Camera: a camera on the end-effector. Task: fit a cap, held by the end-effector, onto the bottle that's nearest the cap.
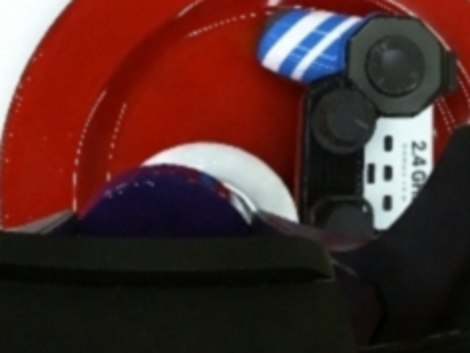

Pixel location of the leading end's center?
(163, 245)
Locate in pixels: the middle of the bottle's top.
(200, 240)
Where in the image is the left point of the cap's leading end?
(75, 245)
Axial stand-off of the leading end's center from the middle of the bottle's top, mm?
Hard to tell when looking along the axis: probably 6 to 26 mm. A look from the side would help.
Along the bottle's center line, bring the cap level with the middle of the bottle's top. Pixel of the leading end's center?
(167, 242)
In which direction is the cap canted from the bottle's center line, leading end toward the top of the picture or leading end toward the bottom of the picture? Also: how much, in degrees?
Unclear from this view: probably between 29° up and 7° down. A closer look or another angle would help.
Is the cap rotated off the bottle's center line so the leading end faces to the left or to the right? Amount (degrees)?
Hard to tell from this view: somewhere between 23° left and 13° right. A closer look or another angle would help.
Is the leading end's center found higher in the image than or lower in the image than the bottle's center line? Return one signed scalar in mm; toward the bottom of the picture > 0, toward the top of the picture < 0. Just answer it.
1
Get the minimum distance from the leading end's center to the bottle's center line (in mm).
9
